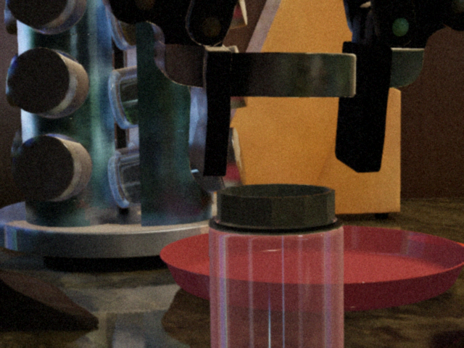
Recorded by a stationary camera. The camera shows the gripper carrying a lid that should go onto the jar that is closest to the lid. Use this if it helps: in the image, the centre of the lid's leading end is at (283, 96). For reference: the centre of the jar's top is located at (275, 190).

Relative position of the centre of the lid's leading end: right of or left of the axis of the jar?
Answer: right

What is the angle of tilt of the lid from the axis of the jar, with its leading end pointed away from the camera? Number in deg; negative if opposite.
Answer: +0.1

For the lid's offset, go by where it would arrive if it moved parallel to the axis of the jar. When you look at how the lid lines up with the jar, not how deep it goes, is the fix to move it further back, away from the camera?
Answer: Yes

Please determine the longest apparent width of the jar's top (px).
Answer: 116

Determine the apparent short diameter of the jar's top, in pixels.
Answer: 14

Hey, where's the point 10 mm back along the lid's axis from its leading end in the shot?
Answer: (283, 62)

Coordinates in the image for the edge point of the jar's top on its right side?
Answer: (334, 189)

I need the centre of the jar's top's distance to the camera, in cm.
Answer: 28.7 cm

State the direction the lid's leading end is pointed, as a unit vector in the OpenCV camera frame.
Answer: [0.00, 0.99, 0.10]

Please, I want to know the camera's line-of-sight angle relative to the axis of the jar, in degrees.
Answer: 83.1

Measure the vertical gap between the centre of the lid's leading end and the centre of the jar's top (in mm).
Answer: 30.0

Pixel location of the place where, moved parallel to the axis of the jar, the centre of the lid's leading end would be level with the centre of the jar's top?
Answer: (284, 193)
